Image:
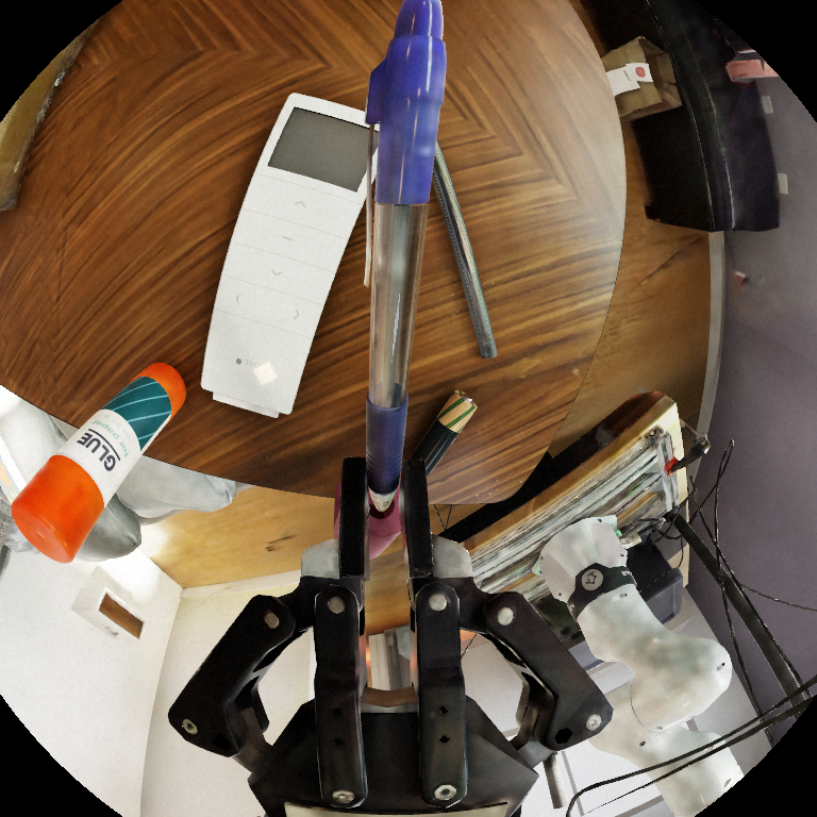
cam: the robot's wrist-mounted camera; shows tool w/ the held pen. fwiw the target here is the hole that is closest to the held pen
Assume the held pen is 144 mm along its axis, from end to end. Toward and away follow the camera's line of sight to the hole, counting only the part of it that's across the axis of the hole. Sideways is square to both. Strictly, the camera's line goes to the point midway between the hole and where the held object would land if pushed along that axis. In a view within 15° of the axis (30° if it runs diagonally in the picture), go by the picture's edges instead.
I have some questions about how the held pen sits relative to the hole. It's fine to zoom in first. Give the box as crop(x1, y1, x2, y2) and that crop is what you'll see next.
crop(330, 460, 450, 580)
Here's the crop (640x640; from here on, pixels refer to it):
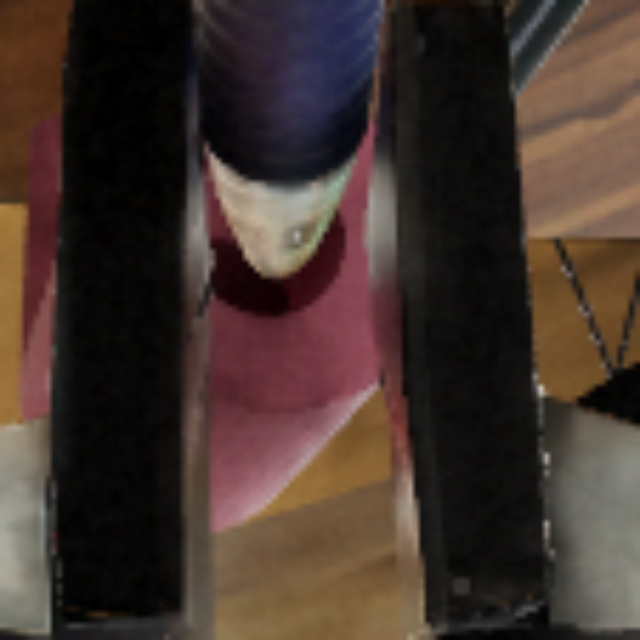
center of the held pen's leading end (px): (277, 255)
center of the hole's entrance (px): (265, 234)
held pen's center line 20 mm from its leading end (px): (284, 101)
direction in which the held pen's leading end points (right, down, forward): [-0.08, 0.71, 0.70]
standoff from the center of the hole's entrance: 0.0040 m
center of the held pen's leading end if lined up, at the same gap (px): (277, 213)
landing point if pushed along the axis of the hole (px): (264, 276)

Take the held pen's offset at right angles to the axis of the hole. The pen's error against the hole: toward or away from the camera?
Toward

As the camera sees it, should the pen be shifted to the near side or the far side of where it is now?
the far side
